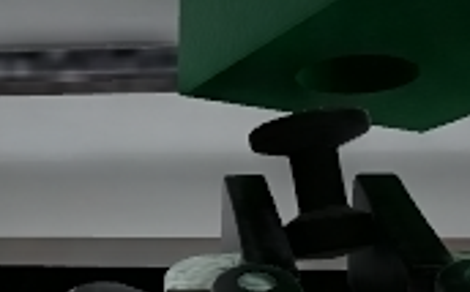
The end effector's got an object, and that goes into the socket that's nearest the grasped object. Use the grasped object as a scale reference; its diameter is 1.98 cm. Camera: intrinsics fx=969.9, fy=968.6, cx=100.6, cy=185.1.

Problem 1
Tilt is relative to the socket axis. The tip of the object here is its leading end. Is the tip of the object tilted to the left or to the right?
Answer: The tip is tilted to the left.
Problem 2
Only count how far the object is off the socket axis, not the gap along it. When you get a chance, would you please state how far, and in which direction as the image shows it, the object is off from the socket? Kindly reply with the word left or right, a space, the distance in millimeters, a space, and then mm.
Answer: left 8.4 mm
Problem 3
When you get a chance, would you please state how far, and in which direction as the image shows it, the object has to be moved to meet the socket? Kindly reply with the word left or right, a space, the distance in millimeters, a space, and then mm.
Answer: right 8.4 mm
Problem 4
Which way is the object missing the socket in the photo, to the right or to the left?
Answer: It's missing it to the left.
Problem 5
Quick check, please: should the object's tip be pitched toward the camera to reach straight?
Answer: No
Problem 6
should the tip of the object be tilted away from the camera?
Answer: yes
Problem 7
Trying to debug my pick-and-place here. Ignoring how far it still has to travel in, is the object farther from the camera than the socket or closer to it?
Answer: Closer
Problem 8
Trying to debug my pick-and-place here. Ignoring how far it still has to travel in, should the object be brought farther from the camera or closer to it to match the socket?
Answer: Farther
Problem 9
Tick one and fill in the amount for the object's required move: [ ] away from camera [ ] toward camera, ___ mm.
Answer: Away from camera, 4.8 mm
